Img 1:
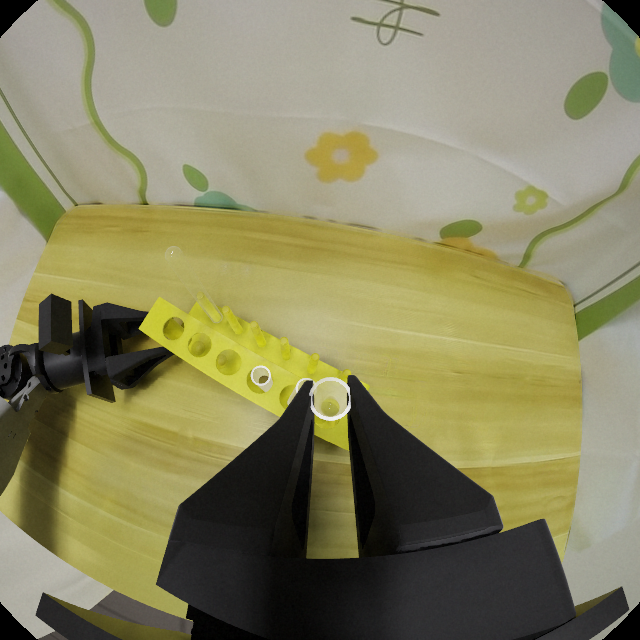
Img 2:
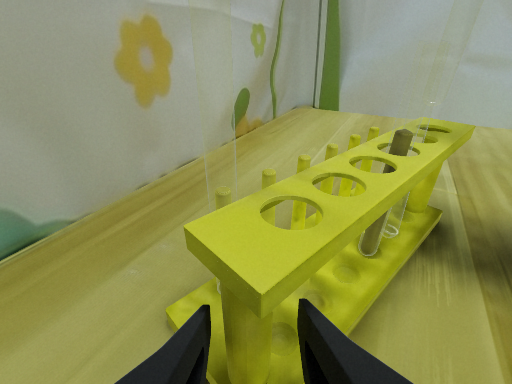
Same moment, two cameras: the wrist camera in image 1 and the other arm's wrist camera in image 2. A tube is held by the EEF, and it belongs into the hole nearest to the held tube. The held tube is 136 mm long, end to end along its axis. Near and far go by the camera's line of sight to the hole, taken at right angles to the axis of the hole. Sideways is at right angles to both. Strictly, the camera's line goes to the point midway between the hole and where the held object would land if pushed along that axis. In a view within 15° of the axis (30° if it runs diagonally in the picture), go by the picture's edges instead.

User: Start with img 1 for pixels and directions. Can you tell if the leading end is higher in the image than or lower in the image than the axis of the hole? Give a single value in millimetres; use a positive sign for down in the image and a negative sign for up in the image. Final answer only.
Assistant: -6.2

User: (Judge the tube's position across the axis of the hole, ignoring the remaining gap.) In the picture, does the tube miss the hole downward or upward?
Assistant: It misses upward in the picture.

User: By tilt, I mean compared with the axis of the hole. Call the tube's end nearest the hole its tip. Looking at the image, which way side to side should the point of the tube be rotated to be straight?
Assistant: Left

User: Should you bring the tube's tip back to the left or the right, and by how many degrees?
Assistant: The left, 6°

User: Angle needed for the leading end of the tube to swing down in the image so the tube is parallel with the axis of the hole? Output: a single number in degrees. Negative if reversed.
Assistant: +1
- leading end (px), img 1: (330, 407)
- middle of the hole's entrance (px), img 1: (326, 415)
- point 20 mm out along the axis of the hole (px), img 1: (329, 415)
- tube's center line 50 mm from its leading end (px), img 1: (330, 405)
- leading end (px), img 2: (430, 106)
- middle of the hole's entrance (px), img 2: (433, 128)
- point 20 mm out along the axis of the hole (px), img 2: (443, 99)
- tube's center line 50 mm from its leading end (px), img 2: (460, 22)
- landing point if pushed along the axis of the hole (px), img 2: (423, 127)
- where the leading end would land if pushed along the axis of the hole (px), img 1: (328, 408)
